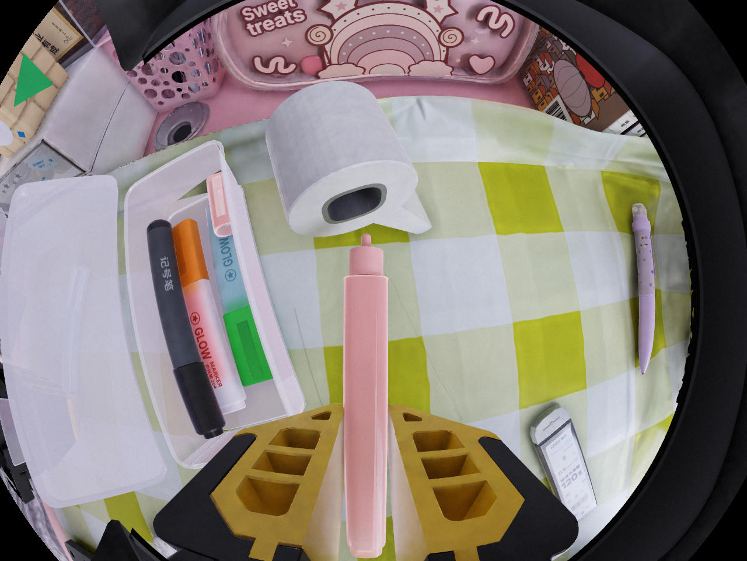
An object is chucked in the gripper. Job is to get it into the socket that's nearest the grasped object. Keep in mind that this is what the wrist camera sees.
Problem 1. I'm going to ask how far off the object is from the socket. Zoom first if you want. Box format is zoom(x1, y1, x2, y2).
zoom(260, 70, 560, 370)
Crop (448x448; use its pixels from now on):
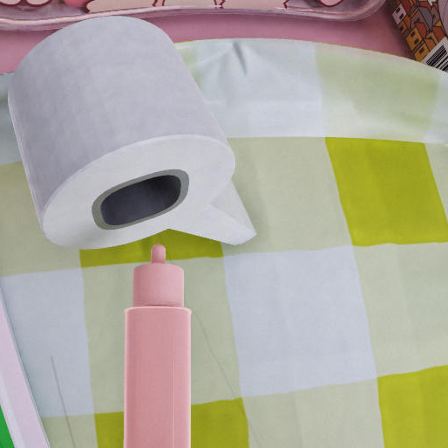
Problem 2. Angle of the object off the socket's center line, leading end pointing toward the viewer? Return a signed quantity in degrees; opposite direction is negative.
-3
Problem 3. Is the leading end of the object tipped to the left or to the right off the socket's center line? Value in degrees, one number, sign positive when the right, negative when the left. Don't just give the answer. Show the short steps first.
Leading end at (158, 244)
30 mm back along its center line: (157, 377)
If it were straight, that would be at (206, 368)
The difference has a component of 48.8 px to the left
At about 4.66 px/mm, that's 48.8 / 4.66 = 10.5 mm
Its tail end leans asin(10.5 / 30) = 20° that way, so its leading end points to the right
Answer: 20
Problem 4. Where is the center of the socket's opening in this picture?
(141, 201)
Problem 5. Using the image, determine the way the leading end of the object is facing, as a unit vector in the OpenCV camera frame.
[0.00, -0.98, 0.20]
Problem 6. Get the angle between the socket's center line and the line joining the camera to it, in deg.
65°
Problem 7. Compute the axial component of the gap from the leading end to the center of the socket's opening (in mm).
11.2 mm
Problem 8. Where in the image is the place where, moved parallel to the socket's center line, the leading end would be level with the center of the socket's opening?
(142, 203)
